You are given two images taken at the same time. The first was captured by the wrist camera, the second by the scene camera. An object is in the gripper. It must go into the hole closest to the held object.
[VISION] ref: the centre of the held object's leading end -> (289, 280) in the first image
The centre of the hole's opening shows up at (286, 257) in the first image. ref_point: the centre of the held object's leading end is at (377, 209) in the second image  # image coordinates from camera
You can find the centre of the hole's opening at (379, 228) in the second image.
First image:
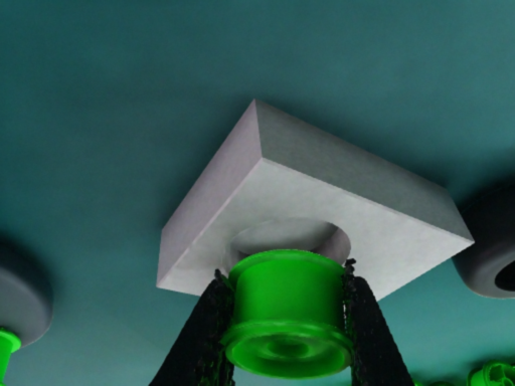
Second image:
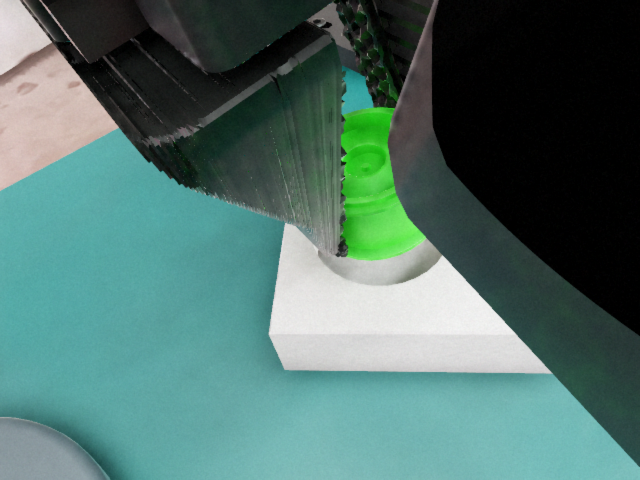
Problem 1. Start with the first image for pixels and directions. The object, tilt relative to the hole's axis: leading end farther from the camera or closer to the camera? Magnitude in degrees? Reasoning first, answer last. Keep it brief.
If it were straight, the object would be seen about 62° from end-on
It's seen about 60° from end-on
Its tail end leans 62 - 60 = 2° closer to the camera, so its leading end points farther from the camera
=> Farther, 2 degrees

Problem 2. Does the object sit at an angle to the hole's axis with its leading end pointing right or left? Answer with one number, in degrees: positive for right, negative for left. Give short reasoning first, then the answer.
Leading end at (289, 280)
20 mm back along its center line: (287, 351)
If it were straight, that would be at (299, 352)
The difference has a component of 11.9 px left
At about 4.02 px/mm, that's 11.9 / 4.02 = 3.0 mm
Its tail end leans asin(3.0 / 20) = 9° that way, so its leading end points right
=> 9

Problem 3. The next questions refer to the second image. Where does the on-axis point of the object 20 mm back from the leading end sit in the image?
(363, 157)

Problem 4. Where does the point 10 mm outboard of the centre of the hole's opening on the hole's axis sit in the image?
(378, 204)

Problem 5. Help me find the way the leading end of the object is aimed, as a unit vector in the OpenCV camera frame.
[0.27, 0.57, 0.78]

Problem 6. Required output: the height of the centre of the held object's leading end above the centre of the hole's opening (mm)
7.8 mm

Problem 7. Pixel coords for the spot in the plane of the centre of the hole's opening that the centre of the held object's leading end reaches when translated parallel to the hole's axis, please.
(378, 228)

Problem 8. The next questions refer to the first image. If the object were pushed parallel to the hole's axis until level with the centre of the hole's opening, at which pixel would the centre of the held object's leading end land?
(285, 256)
